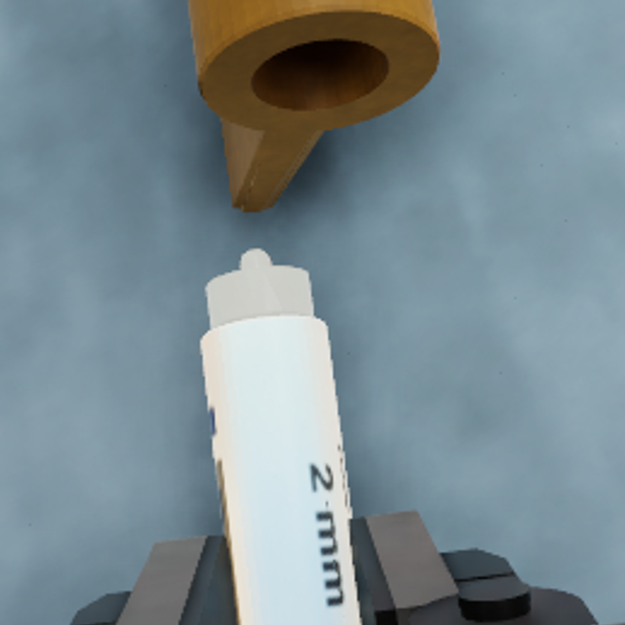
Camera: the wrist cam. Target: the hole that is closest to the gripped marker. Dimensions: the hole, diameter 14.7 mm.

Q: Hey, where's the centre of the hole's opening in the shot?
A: (320, 76)
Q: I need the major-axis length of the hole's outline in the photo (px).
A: 139
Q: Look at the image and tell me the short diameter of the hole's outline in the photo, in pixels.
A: 68
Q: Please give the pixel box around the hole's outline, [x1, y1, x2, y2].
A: [251, 39, 389, 110]
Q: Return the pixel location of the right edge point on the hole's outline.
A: (389, 66)
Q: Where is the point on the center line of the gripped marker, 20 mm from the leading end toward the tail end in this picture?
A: (276, 435)
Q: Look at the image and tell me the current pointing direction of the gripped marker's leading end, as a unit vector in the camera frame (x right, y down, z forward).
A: [-0.12, -0.98, 0.18]
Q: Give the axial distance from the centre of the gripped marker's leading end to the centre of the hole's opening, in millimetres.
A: 16.4
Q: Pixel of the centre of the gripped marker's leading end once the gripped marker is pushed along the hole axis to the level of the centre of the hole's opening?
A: (234, 109)
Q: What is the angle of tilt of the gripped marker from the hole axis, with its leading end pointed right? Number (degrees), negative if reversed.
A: 1
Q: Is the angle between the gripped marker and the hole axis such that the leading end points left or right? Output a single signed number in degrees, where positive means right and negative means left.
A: 1
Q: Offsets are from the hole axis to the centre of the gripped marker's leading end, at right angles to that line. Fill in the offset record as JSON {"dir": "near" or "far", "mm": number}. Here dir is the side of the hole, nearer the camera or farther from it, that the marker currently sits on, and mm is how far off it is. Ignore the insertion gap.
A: {"dir": "far", "mm": 4.3}
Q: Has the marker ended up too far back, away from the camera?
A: Yes
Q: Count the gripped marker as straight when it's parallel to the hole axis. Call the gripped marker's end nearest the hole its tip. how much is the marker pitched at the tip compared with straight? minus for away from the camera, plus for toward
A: +5°
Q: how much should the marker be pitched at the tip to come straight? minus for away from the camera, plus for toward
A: -5°
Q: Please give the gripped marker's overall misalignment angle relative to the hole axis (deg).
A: 6
